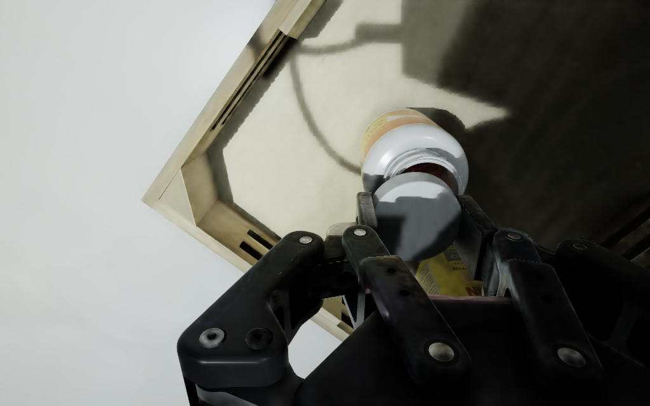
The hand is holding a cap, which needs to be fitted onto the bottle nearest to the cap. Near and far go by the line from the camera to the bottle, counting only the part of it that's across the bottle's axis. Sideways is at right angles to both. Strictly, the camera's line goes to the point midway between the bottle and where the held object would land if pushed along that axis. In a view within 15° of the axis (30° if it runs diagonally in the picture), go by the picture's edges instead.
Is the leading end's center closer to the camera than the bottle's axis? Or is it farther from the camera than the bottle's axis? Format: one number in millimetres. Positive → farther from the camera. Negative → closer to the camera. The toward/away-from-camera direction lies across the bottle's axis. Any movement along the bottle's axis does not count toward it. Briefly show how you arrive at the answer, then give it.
Leading end at (411, 212), bottle at (424, 194)
Gap along the axis ≈ 8.3 mm
Pushed straight on, it lands at (408, 205)
Its miss has a component of 3.4 px farther from the camera
Scale that way ≈ 1.91 px/mm
Offset = 3.4 / 1.91 = 1.8 mm
So: 1.8
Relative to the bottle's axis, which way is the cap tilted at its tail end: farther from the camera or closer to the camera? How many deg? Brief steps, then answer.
If it were straight, the cap would be seen about 25° from end-on
It's seen about 30° from end-on
Its tail end leans 30 - 25 = 5° farther from the camera, so its leading end points closer to the camera
So: farther, 5°
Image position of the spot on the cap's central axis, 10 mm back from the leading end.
(415, 223)
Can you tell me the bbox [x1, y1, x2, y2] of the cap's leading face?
[367, 171, 455, 248]
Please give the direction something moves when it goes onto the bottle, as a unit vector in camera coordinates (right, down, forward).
[0.06, -0.37, 0.93]
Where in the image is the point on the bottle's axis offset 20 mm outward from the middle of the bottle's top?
(433, 210)
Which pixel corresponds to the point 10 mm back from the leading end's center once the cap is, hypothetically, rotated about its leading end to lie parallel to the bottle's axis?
(415, 221)
